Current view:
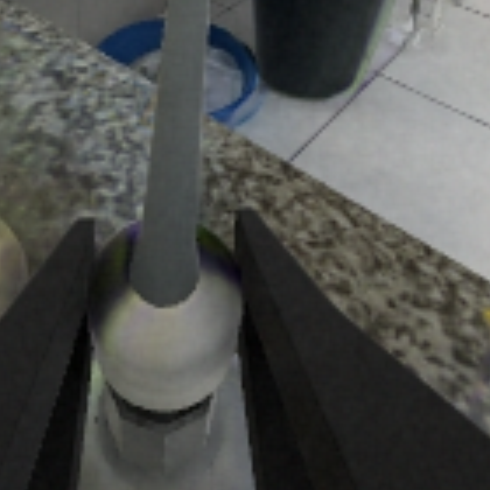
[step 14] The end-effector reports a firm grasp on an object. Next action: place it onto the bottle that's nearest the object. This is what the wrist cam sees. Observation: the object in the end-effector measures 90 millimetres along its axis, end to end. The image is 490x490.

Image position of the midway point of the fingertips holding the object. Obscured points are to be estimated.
(164, 241)

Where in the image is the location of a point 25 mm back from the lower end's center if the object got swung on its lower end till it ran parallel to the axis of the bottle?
(167, 240)

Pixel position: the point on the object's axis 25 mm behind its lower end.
(165, 266)

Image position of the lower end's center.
(164, 330)

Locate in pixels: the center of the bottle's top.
(161, 371)

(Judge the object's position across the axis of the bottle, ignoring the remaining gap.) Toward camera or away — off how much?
5 mm away from the camera.

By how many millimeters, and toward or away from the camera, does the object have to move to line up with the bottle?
5 mm toward the camera.

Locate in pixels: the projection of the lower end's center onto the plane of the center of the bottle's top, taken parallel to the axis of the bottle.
(164, 343)

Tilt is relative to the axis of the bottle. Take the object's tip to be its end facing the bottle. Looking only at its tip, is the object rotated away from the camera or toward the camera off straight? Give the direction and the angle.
Away from the camera, 10°

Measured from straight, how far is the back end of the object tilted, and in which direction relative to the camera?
10°, toward the camera

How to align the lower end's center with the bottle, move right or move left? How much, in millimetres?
0 mm

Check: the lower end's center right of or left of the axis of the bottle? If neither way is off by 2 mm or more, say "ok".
ok
